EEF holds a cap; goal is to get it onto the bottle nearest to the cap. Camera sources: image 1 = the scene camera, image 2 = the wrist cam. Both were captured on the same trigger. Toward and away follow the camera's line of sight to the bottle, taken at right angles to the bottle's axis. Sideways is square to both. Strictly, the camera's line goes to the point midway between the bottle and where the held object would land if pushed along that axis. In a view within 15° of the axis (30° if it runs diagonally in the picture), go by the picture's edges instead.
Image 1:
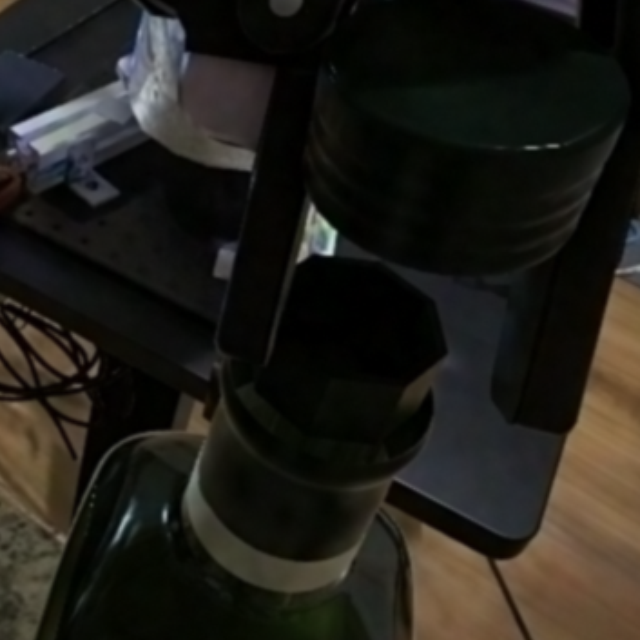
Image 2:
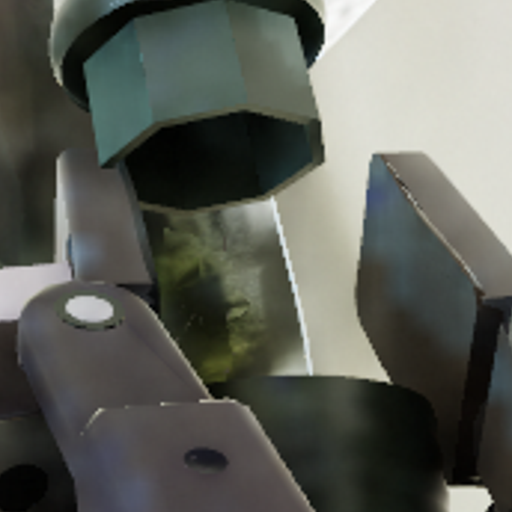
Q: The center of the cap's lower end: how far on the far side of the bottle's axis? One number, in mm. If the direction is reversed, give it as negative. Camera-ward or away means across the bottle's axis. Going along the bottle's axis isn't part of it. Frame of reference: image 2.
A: 4
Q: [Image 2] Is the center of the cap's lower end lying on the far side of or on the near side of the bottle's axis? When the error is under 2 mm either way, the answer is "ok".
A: far side
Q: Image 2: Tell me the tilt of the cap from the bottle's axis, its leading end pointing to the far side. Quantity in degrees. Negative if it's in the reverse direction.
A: -1
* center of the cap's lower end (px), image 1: (435, 184)
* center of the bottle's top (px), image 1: (357, 316)
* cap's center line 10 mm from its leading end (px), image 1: (456, 116)
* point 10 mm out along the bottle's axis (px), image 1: (378, 266)
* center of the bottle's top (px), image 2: (215, 163)
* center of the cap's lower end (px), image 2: (276, 421)
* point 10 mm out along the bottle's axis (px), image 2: (232, 244)
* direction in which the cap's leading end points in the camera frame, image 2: [0.01, -0.86, 0.51]
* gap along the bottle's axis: 28 mm
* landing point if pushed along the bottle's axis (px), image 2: (223, 178)
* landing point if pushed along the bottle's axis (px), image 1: (364, 338)
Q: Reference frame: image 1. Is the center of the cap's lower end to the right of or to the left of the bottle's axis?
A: right
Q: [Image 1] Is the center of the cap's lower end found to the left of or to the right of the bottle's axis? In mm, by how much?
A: 2 mm right
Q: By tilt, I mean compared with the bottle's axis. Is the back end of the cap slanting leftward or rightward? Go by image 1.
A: It slants leftward.
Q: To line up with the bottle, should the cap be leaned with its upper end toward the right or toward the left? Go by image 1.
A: Its upper end should be leaned toward the right.
